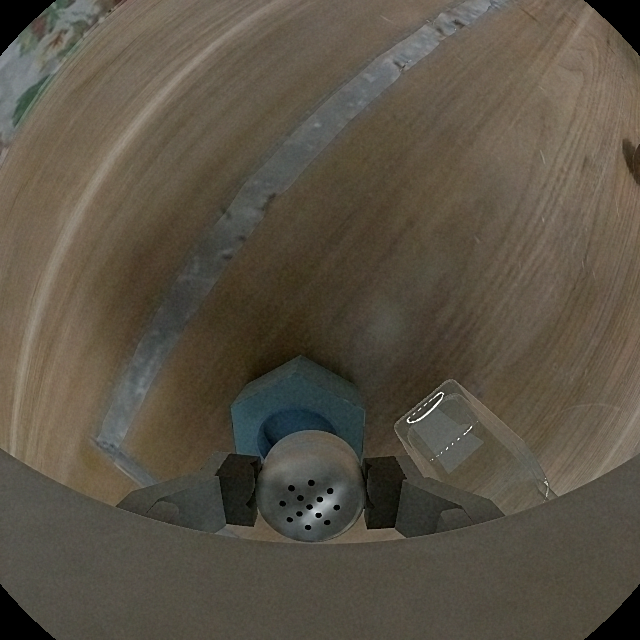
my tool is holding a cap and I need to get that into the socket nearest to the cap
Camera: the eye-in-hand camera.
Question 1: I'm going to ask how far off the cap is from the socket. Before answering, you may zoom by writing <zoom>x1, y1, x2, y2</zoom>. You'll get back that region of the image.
<zoom>210, 340, 430, 560</zoom>
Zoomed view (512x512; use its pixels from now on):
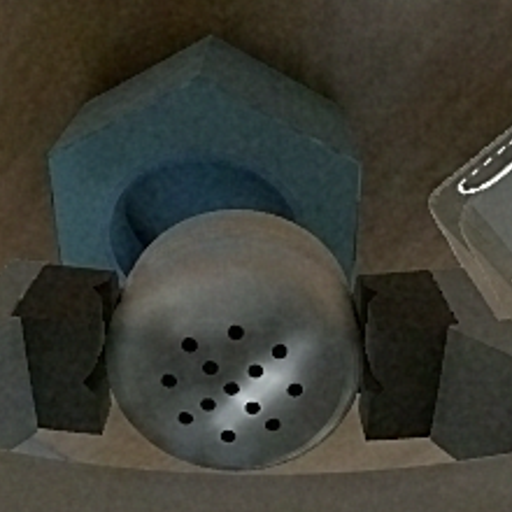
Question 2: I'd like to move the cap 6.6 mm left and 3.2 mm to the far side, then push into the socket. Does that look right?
Not yet. Tilt the cap's tail end 16° to the far side, pivoting on its leading end. Then make that move, and push it straight in.
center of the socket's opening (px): (203, 242)
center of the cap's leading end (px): (237, 316)
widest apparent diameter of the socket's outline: 190 px
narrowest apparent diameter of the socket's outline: 156 px
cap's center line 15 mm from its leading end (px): (234, 361)
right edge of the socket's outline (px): (298, 250)
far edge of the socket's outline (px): (196, 314)
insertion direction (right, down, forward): [0.01, -0.12, 0.99]
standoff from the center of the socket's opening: 24.7 mm
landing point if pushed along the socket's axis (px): (242, 231)
